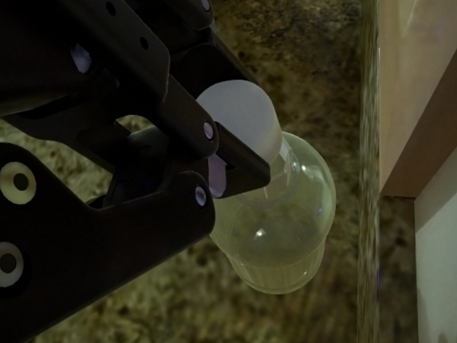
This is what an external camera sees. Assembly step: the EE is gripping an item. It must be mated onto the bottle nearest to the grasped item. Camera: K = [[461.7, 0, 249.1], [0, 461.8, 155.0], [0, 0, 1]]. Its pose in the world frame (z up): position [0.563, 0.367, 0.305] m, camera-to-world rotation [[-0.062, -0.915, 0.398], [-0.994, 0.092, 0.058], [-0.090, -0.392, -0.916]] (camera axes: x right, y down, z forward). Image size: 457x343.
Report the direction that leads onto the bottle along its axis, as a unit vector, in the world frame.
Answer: [0.00, 0.00, -1.00]
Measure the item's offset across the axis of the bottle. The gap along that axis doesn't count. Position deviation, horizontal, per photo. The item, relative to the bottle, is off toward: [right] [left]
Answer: Left
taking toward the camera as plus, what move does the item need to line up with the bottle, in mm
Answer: +4.8 mm
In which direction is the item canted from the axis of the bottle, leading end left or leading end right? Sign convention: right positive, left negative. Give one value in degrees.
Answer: 5.5
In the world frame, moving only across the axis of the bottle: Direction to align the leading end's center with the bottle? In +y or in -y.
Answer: -y
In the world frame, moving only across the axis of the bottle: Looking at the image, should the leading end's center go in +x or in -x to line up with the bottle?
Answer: -x
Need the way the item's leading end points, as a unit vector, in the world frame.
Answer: [-0.01, -0.10, -1.00]
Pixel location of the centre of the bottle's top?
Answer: (259, 154)
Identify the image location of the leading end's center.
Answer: (241, 140)
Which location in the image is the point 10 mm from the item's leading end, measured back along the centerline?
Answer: (235, 128)
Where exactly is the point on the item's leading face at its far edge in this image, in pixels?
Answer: (234, 106)
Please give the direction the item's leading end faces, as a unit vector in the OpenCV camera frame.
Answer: [0.19, 0.39, 0.90]
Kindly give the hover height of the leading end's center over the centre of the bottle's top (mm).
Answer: 4.0
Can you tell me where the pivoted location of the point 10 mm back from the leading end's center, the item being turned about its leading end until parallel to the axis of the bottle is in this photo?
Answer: (238, 127)
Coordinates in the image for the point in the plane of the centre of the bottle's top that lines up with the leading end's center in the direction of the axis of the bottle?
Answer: (243, 145)
